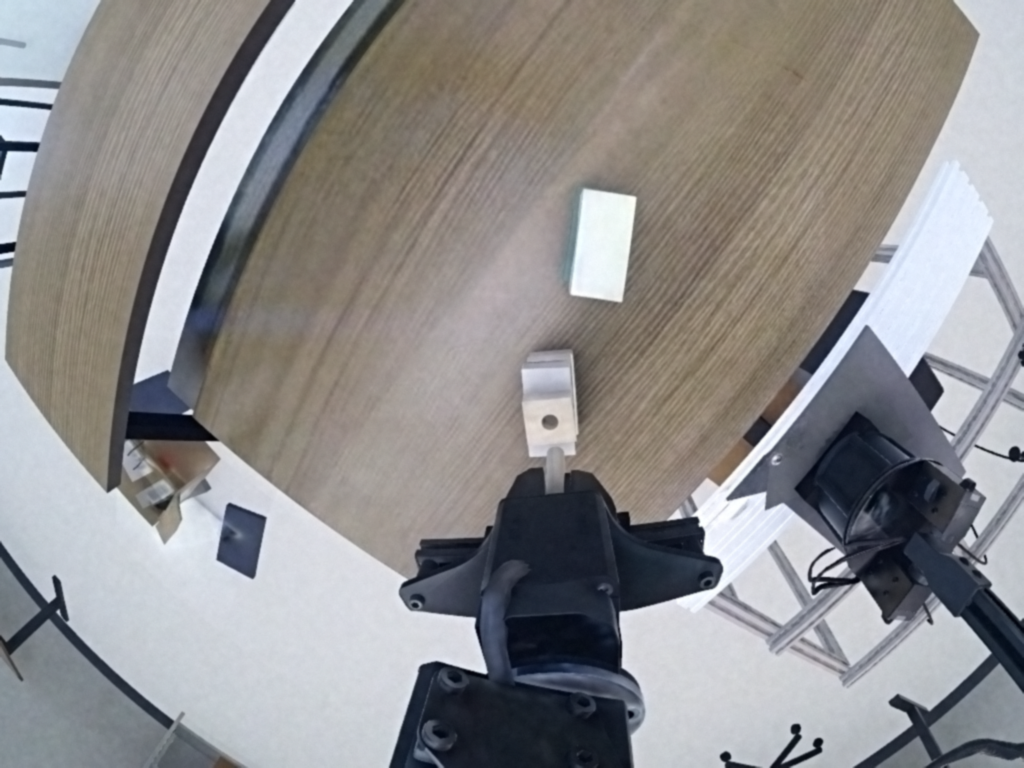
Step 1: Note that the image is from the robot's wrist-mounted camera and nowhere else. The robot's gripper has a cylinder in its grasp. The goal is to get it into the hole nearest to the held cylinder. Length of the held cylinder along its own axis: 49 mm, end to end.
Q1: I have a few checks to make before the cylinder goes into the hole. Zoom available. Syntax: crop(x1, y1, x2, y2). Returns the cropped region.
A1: crop(500, 370, 630, 500)
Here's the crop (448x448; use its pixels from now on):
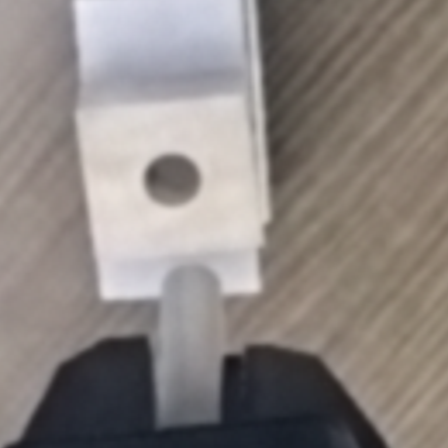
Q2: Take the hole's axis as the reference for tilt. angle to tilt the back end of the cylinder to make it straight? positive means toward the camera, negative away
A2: +7°
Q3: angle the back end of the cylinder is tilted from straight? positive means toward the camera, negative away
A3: -7°
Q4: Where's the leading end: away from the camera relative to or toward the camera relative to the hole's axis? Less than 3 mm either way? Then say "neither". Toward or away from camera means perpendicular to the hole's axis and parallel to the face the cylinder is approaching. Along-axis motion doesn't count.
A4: toward
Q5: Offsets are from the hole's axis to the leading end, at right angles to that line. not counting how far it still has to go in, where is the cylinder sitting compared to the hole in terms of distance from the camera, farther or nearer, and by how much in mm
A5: nearer, 3.9 mm
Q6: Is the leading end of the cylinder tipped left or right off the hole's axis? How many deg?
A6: left, 2°
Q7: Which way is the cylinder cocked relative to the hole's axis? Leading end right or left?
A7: left
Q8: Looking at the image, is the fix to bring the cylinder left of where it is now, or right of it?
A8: The fix is to bring it left.
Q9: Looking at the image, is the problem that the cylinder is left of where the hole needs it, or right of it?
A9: It's right of it.
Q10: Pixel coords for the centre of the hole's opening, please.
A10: [172, 180]
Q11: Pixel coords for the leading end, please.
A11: [191, 289]
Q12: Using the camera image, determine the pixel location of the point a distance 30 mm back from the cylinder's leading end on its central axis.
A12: [196, 418]
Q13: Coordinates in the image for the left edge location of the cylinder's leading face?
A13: [160, 289]
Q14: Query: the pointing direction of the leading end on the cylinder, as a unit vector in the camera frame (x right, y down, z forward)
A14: [0.06, -0.41, 0.91]
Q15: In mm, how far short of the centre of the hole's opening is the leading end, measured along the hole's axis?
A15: 51.3 mm
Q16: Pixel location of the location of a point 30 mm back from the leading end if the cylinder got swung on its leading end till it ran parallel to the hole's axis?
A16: [189, 394]
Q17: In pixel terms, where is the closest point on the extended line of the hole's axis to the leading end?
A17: [165, 313]
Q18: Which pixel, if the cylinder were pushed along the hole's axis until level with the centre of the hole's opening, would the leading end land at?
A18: [193, 160]
